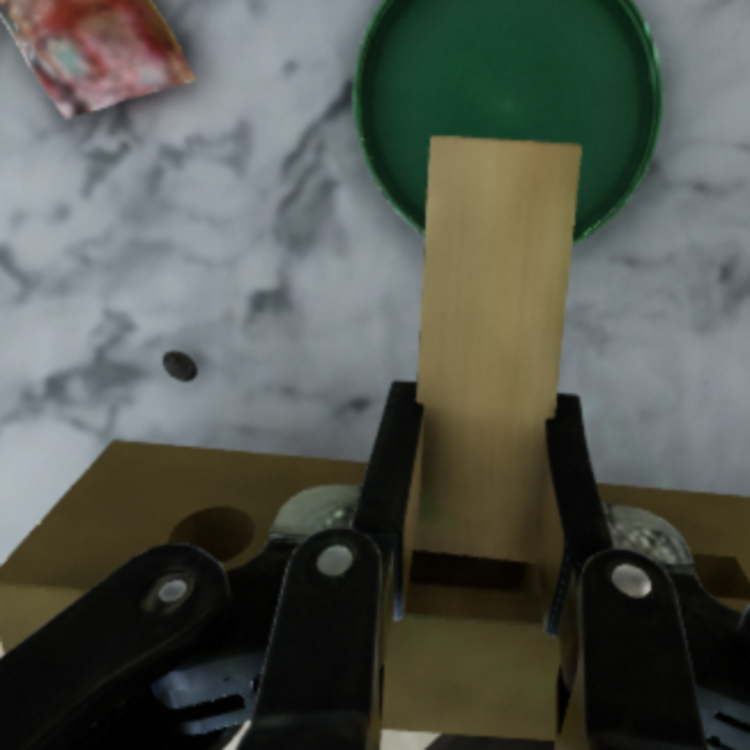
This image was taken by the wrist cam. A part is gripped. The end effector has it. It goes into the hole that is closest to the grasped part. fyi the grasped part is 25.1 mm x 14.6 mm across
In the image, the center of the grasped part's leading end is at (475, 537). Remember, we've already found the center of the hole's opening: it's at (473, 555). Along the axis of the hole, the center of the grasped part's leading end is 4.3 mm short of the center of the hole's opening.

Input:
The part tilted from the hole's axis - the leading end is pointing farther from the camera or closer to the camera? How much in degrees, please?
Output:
closer, 14°
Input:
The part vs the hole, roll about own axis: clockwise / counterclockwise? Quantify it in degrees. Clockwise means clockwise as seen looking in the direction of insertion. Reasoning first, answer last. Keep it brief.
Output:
Across its leading end, its midline runs from (413, 530) to (538, 544)
Matched to the hole, that would run from (412, 534) to (537, 540)
So it's rolled about 7° clockwise
So: clockwise, 7°
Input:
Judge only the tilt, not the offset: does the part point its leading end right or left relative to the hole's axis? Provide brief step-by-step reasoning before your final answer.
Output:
Leading end at (475, 537)
50 mm back along its center line: (495, 289)
If it were straight, that would be at (513, 308)
The difference has a component of 22.4 px left
At about 5.74 px/mm, that's 22.4 / 5.74 = 3.9 mm
Its rear end leans asin(3.9 / 50) = 4° that way, so its leading end points right
So: right
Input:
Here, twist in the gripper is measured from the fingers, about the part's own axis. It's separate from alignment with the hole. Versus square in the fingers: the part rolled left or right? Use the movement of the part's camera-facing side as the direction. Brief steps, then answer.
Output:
Across its leading end, its midline runs from (413, 530) to (538, 544)
Square in the fingers, that would run from (413, 532) to (538, 541)
So it's rolled about 4° left
So: left
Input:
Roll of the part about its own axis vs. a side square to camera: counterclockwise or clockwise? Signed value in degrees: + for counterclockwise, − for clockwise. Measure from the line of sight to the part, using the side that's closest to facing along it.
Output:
-2
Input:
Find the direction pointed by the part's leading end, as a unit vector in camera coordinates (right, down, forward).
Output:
[-0.07, 0.98, 0.18]
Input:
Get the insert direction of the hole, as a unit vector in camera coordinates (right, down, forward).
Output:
[-0.12, 0.90, 0.42]
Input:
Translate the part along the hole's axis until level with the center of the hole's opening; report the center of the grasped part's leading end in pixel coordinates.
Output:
(473, 553)
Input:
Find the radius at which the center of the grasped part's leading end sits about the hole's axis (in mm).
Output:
0.6 mm
